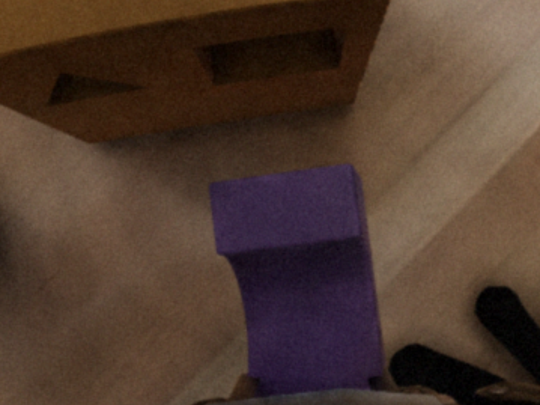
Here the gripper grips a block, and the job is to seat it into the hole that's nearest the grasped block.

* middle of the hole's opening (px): x=273, y=58
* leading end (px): x=291, y=178
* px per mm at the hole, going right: 3.6
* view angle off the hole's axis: 74 degrees
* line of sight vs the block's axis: 84 degrees
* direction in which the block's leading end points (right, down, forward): [-0.13, -0.99, 0.08]
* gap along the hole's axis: 0.0334 m
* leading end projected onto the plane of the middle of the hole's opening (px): x=275, y=64
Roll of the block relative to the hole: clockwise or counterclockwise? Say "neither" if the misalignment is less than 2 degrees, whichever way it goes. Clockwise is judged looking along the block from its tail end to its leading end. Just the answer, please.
counterclockwise
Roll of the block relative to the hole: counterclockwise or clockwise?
counterclockwise
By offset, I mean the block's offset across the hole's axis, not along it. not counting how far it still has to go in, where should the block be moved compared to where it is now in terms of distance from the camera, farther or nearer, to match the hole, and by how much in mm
nearer, 5.9 mm
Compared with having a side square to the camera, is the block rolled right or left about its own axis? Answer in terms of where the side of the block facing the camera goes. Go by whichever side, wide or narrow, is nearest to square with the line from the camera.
left
